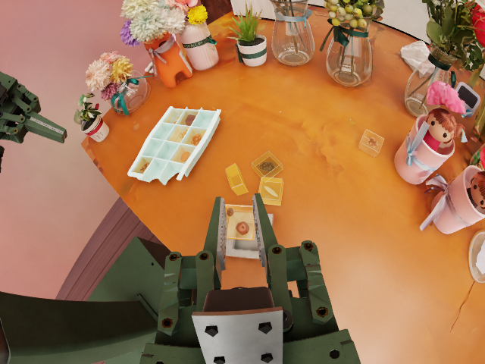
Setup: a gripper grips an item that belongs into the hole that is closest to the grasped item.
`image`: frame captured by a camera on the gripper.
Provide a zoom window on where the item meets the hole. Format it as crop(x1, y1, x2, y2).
crop(200, 180, 300, 280)
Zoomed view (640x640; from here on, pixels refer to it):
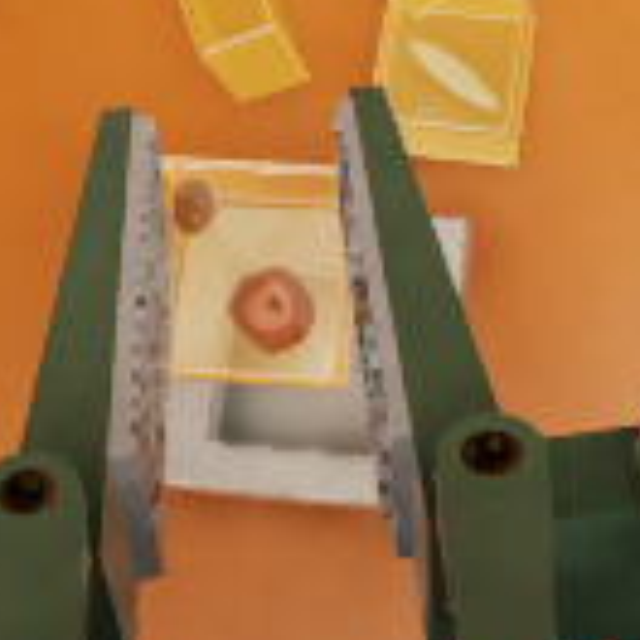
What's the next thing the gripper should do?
Swing the item's upper end 9.2° left, pivoting on its leading end. Roll it 2.3° clockwise, as seen from its upper end. Move the item 3.7 mm down in the image. Then slide it straight in.
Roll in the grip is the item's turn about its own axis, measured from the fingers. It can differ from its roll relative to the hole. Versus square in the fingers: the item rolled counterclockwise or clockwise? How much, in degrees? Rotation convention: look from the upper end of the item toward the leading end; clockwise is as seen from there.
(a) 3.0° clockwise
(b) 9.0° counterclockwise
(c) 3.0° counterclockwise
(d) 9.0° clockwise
d
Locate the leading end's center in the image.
[256, 288]
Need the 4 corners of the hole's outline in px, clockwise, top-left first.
[228, 260], [399, 270], [381, 457], [204, 441]
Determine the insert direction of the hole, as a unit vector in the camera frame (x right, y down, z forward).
[0.20, 0.42, 0.89]
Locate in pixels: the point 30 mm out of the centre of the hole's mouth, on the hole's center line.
[269, 322]
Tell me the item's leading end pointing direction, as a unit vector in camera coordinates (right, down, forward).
[0.04, 0.40, 0.92]
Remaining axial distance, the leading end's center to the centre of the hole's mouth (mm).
Can't tell exactly when looking along the axis: about 31 to 56 mm. A side view would settle it.
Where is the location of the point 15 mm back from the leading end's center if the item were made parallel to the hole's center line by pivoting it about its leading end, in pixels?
[235, 264]
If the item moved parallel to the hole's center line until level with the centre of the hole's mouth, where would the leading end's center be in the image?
[299, 336]
